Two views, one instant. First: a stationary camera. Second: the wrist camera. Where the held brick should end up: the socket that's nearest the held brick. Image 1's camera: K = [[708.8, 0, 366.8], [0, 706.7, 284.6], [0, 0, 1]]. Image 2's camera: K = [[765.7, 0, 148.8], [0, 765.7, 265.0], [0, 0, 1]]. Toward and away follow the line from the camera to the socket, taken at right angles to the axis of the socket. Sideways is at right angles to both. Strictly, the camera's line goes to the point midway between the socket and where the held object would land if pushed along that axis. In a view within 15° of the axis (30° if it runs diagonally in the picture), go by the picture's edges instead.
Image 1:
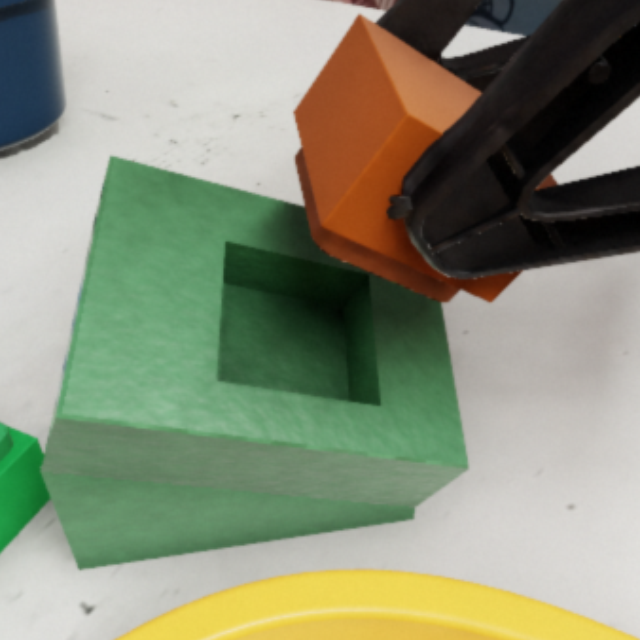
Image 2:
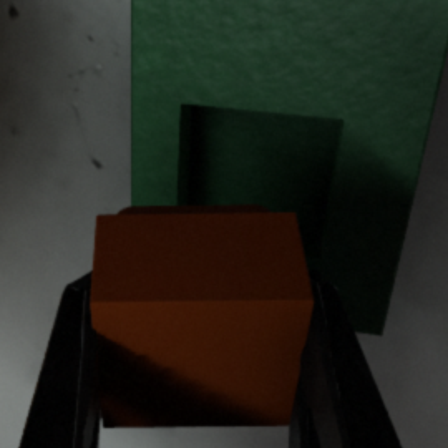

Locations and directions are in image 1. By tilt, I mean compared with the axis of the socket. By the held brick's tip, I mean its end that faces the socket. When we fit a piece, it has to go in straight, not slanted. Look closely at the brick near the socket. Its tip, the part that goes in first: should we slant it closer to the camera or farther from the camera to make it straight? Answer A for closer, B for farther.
B

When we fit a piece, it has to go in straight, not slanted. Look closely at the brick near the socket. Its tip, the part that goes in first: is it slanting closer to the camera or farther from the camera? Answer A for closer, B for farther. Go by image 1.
A

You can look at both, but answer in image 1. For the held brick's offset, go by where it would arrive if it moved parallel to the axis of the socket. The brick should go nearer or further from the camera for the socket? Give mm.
Further, 7.5 mm.

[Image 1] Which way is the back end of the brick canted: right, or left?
It's canted right.

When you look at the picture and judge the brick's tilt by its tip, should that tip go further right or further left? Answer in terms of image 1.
The tip should go further right.
